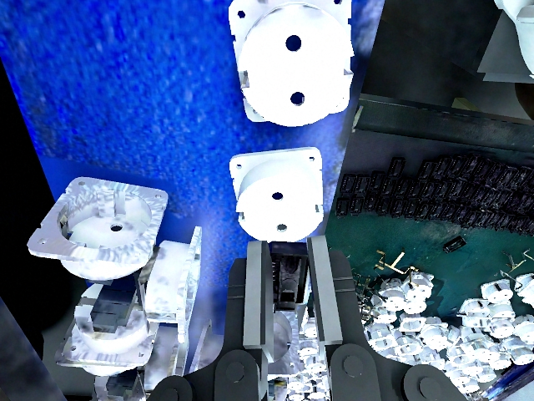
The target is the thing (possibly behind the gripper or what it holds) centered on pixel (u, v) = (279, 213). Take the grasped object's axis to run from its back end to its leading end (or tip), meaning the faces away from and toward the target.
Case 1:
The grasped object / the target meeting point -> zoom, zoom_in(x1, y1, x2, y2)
zoom_in(180, 100, 380, 300)
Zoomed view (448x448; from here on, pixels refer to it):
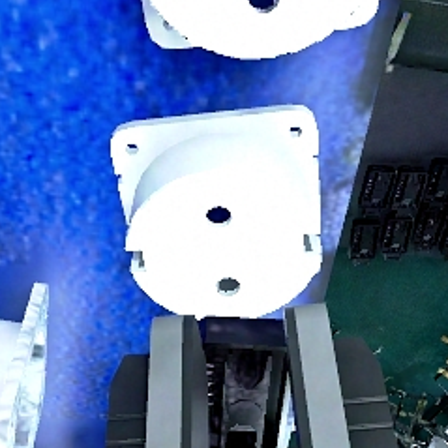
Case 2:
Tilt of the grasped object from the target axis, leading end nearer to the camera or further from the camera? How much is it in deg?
Further, 5 degrees
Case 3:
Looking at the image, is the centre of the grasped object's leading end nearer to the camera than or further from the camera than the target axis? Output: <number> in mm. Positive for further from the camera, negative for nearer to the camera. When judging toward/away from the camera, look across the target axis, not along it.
11.6
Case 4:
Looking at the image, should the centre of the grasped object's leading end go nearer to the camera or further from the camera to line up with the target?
Nearer
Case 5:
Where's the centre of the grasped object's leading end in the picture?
(239, 384)
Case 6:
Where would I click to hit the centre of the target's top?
(223, 253)
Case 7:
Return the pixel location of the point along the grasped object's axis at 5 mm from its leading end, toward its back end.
(239, 403)
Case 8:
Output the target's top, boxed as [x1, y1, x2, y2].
[126, 172, 320, 323]
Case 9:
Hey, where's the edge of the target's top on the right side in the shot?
(322, 249)
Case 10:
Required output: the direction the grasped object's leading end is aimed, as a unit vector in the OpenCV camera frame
[0.04, -0.54, 0.84]
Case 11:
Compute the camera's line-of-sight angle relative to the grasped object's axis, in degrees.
45 degrees
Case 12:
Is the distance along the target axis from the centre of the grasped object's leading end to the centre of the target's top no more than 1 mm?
No
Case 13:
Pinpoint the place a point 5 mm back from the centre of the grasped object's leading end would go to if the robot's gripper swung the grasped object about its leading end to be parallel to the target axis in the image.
(240, 405)
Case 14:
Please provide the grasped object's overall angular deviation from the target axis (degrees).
5 degrees
